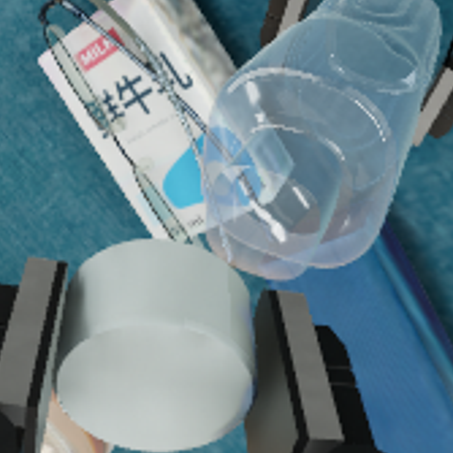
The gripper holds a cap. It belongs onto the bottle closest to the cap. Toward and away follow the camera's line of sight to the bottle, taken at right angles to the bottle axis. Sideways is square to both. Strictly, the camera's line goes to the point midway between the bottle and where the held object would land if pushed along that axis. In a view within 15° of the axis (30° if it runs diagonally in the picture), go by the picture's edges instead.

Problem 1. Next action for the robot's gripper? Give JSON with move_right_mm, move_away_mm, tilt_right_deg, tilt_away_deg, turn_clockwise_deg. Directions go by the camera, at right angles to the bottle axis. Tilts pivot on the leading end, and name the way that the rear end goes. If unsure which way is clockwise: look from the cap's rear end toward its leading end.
{"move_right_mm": 6.2, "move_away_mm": -3.7, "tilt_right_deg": -24, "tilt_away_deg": 2, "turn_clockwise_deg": 0}
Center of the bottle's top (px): (260, 224)
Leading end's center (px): (158, 314)
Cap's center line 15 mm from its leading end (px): (154, 379)
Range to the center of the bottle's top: 16.1 cm
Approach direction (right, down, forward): [0.39, -0.49, 0.78]
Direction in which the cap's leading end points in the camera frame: [0.02, -0.67, 0.75]
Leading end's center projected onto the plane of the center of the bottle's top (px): (228, 220)
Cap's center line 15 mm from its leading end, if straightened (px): (120, 363)
